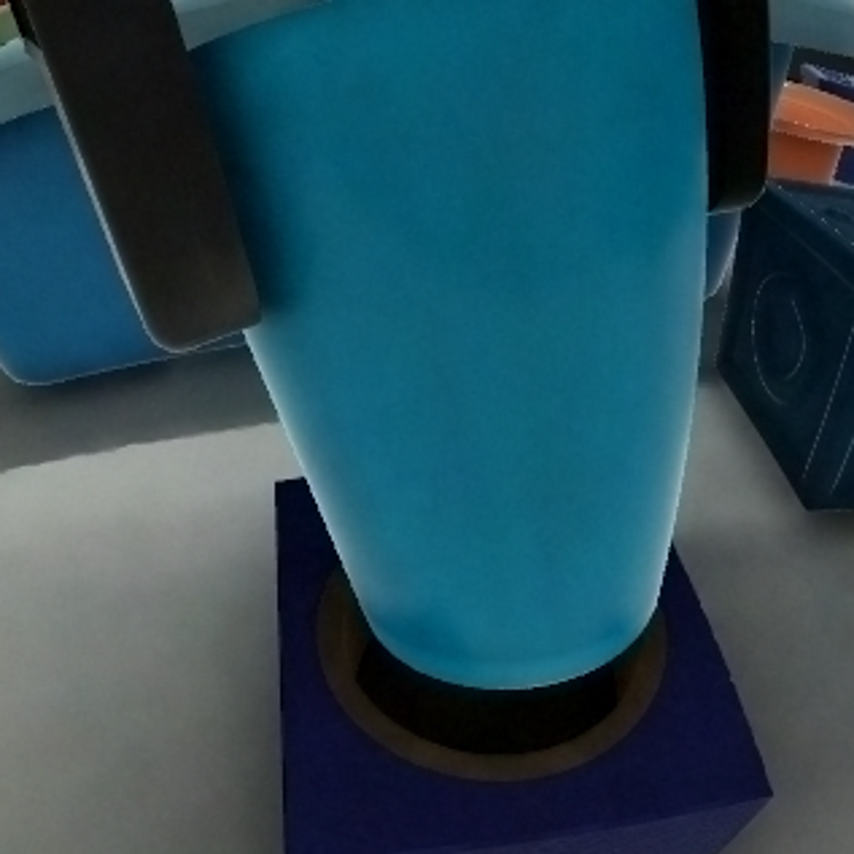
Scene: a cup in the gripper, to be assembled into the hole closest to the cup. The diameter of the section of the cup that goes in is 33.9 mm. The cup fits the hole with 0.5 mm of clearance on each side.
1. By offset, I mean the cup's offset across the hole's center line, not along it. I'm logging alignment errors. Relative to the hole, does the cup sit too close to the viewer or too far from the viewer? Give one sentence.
It sits too close to the viewer.
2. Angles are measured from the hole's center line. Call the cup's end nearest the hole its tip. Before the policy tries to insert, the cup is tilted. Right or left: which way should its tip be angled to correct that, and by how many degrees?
Left, 8 degrees
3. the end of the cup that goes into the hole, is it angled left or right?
right
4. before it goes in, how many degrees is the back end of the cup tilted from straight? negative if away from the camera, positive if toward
-10°
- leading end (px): (510, 584)
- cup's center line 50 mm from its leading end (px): (421, 59)
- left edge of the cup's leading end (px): (367, 586)
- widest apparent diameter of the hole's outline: 302 px
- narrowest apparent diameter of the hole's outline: 245 px
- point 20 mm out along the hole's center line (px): (502, 484)
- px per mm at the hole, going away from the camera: 7.0
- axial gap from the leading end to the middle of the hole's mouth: 7.9 mm
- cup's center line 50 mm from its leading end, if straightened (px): (521, 60)
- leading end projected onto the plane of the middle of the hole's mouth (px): (505, 629)
